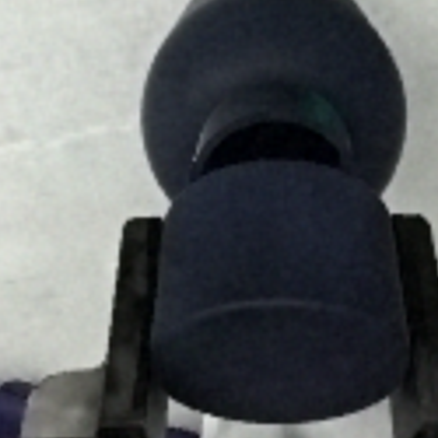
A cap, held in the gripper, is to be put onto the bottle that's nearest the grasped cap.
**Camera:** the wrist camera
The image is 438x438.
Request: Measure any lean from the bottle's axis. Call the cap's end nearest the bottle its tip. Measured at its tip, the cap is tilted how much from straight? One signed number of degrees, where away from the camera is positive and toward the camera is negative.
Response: -25°
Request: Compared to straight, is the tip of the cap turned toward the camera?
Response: Yes
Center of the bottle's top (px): (275, 194)
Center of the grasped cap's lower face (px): (277, 234)
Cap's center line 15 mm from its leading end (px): (278, 303)
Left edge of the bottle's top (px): (187, 196)
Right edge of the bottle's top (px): (362, 192)
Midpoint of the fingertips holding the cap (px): (277, 231)
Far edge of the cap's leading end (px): (279, 295)
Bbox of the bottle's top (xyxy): [188, 110, 362, 269]
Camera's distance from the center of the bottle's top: 14.4 cm
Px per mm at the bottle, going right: 4.8
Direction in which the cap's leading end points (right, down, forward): [0.00, -0.76, 0.65]
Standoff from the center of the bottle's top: 17.9 mm
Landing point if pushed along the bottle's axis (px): (276, 194)
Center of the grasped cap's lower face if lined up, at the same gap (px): (276, 233)
